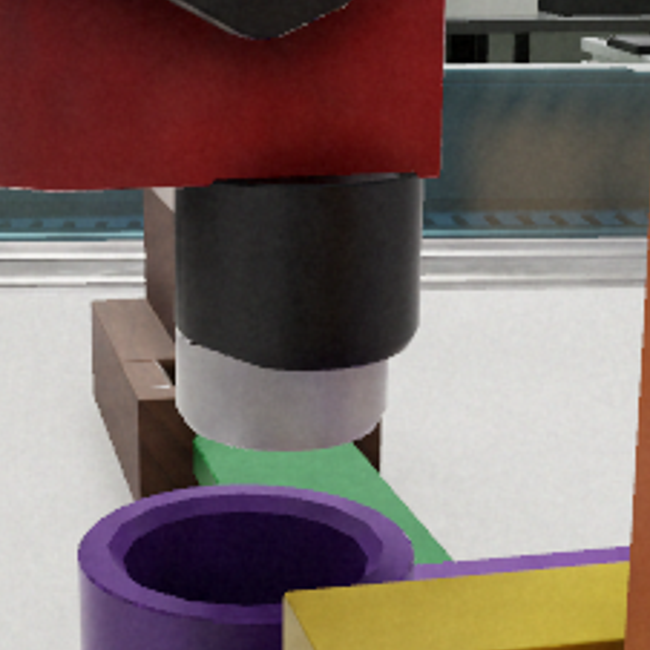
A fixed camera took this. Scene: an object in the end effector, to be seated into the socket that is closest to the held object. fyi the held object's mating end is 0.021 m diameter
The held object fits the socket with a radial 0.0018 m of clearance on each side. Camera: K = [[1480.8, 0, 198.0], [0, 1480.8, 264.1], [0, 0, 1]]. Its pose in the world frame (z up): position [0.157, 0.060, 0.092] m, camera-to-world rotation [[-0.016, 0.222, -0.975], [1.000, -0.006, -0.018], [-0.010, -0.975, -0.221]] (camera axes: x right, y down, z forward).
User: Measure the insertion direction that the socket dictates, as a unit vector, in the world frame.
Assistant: [0.00, 0.00, -1.00]

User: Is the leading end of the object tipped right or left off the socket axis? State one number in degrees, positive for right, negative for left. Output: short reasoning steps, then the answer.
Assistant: Leading end at (281, 420)
30 mm back along its center line: (283, 121)
If it were straight, that would be at (281, 121)
The difference has a component of 1.2 px right
At about 10.49 px/mm, that's 1.2 / 10.49 = 0.1 mm
Its top leans asin(0.1 / 30) = 0° that way
So: 0

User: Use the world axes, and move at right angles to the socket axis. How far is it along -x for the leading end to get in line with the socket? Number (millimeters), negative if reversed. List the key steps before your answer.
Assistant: Move right ≈ -3.6 mm, along [0.03, 1.00, 0.00]
Move to the far side ≈ -0.8 mm, along [-1.00, 0.03, 0.00]
x: -3.6 × 0.03 + -0.8 × -1.0 = 0.7 mm
So: -0.7

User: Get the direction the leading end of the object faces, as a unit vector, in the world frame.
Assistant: [0.00, 0.00, -1.00]

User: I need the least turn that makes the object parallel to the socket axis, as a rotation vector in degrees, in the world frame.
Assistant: [0, 0, 0]

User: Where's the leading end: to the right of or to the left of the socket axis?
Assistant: Right

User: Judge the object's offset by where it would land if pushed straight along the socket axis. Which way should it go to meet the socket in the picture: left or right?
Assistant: Left
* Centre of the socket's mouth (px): (245, 544)
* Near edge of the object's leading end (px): (282, 456)
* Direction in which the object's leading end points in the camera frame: [0.01, 0.97, 0.23]
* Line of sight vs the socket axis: 66°
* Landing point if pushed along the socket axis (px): (280, 541)
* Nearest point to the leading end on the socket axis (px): (245, 423)
